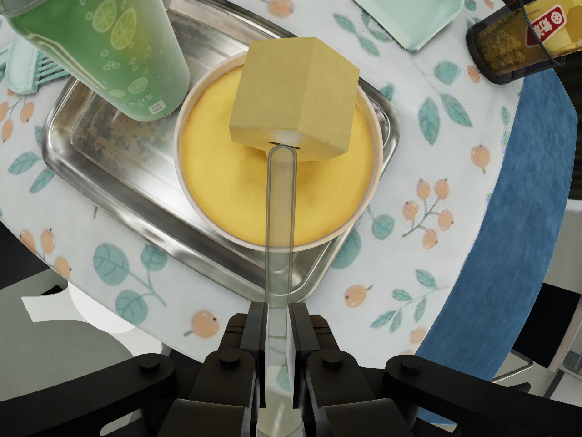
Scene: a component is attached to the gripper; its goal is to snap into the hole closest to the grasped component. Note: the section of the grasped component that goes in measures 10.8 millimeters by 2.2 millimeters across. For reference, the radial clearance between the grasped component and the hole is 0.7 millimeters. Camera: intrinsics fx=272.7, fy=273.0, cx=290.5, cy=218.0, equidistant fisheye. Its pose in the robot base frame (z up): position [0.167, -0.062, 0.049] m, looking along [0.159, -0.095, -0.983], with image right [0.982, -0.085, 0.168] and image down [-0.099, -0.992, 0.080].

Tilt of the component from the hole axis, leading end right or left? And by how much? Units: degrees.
8.4 deg left
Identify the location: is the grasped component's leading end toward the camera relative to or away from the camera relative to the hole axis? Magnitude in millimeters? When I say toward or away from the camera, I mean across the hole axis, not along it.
2.5 mm toward
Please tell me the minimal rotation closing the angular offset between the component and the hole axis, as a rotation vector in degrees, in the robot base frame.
[2, -1, -8]
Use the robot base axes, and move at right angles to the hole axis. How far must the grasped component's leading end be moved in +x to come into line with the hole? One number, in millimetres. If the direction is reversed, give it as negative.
0.8
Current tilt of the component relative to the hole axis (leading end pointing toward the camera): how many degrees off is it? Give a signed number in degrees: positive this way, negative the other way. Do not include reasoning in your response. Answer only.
-1.6
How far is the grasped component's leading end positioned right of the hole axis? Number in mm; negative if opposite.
-0.6
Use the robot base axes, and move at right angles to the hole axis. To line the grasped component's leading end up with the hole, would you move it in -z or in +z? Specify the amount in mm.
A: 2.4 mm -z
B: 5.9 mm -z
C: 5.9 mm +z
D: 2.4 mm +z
A
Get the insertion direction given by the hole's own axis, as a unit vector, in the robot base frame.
[0.27, 0.96, 0.00]
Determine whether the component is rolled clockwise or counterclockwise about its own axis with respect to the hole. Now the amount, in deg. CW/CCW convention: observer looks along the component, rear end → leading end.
13.3 deg counterclockwise
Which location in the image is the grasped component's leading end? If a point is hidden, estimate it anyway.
[283, 144]
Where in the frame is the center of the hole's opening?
[284, 145]
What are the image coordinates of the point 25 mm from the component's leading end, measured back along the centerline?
[280, 212]
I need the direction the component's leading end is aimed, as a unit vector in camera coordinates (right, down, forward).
[0.03, -1.00, -0.03]
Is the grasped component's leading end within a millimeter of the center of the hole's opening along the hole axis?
yes
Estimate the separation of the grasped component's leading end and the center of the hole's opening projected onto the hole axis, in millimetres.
0.3
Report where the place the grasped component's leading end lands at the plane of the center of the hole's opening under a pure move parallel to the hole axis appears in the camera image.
[283, 143]
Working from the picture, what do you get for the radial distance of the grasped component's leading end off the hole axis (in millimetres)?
2.6
